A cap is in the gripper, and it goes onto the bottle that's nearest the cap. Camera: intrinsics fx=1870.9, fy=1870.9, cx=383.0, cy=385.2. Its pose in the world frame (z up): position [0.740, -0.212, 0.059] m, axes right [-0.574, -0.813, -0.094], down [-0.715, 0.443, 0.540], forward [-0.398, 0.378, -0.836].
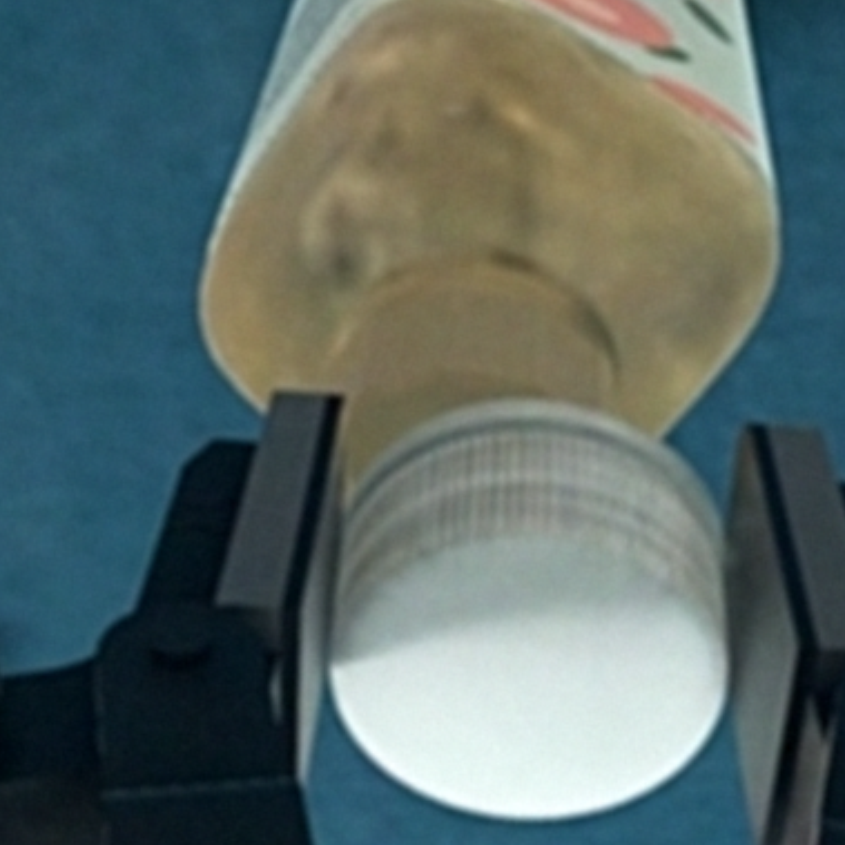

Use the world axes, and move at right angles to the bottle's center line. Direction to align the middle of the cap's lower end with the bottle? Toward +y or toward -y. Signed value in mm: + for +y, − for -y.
3.8
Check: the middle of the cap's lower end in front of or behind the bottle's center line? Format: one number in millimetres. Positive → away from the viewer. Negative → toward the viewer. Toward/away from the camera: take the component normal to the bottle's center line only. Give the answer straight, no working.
3.1
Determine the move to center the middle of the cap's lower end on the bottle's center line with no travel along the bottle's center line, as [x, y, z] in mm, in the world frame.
[6.7, 3.8, 0.0]
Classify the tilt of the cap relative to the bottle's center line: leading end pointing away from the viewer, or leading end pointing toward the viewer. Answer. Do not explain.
Toward
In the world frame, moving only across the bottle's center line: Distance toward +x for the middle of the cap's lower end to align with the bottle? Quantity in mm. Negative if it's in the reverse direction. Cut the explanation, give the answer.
6.7
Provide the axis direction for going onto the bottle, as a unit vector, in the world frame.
[0.00, 0.00, -1.00]
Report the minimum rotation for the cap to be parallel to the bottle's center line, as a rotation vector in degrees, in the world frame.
[0, 2, 0]
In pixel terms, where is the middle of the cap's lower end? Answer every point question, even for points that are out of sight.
[528, 554]
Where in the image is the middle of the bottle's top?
[460, 505]
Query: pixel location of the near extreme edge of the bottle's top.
[468, 368]
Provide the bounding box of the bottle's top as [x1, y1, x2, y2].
[301, 370, 621, 630]
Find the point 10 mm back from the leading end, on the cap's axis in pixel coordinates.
[527, 622]
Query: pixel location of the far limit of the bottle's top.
[453, 630]
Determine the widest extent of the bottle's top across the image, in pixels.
320
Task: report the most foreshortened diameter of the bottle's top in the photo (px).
257
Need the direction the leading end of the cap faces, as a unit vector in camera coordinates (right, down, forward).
[0.07, -0.57, 0.82]
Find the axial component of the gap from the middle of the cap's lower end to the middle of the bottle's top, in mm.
2.9
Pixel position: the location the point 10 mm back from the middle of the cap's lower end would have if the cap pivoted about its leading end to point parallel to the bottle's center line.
[525, 619]
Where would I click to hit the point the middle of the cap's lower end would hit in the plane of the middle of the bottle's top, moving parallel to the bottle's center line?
[529, 536]
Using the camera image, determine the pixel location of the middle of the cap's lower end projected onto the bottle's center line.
[458, 523]
